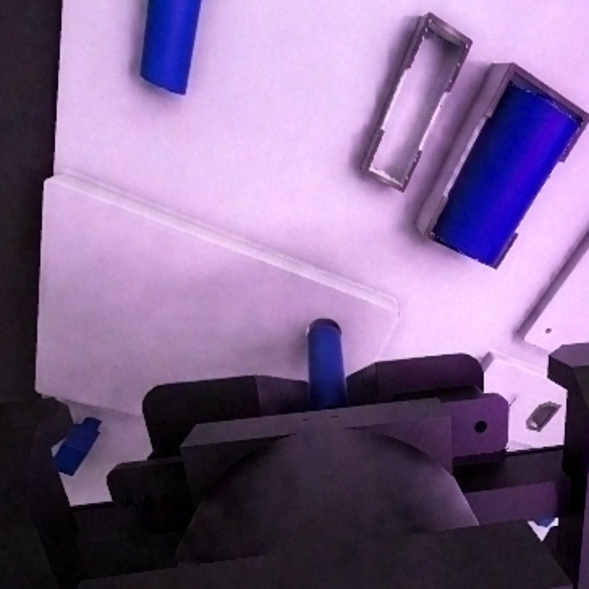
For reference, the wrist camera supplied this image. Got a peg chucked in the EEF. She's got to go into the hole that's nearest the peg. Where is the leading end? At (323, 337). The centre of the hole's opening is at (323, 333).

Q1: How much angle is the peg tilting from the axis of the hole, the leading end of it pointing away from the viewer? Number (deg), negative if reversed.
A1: -12

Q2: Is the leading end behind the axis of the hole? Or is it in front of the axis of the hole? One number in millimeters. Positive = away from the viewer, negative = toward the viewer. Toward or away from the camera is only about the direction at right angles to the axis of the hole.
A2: -2.5

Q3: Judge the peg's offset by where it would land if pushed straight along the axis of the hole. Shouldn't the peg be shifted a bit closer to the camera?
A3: No

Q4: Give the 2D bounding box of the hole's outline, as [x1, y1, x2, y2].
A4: [306, 318, 341, 348]

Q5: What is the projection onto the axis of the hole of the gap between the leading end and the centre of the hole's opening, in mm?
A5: 7.8 mm

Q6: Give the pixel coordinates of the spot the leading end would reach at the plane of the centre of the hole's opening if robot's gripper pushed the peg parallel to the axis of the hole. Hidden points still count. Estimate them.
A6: (323, 329)

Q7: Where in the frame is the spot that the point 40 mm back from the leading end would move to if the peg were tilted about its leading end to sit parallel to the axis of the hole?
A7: (326, 387)
